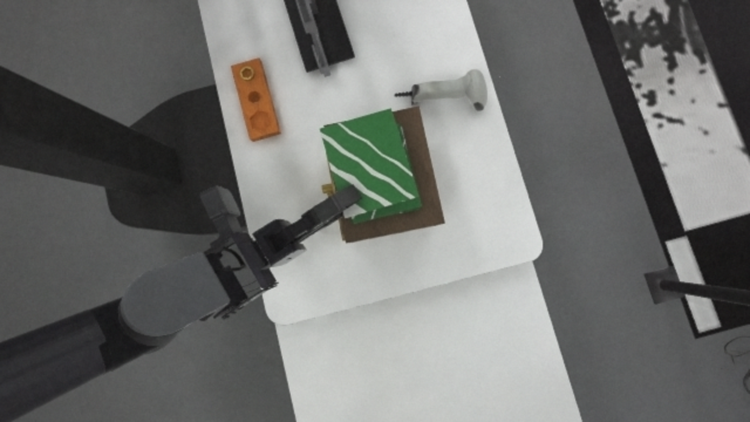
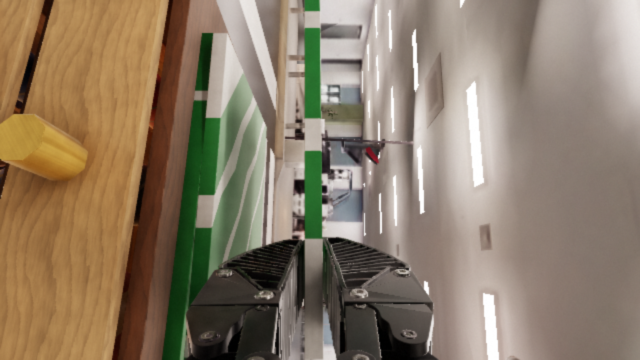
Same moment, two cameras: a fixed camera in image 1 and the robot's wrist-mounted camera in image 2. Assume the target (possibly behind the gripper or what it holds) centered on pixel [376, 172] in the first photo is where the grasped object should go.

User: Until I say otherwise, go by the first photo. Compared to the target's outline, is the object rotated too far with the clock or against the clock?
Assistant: against
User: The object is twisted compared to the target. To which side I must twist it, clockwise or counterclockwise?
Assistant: Clockwise
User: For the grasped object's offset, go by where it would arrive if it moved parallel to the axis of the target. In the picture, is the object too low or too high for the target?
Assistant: It's too high in the picture.
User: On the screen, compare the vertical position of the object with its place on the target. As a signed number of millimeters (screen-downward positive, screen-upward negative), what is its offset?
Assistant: -7.5 mm
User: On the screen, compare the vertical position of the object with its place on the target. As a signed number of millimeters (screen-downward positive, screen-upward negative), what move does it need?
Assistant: +7.5 mm
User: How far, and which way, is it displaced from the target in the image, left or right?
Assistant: 12.9 mm left
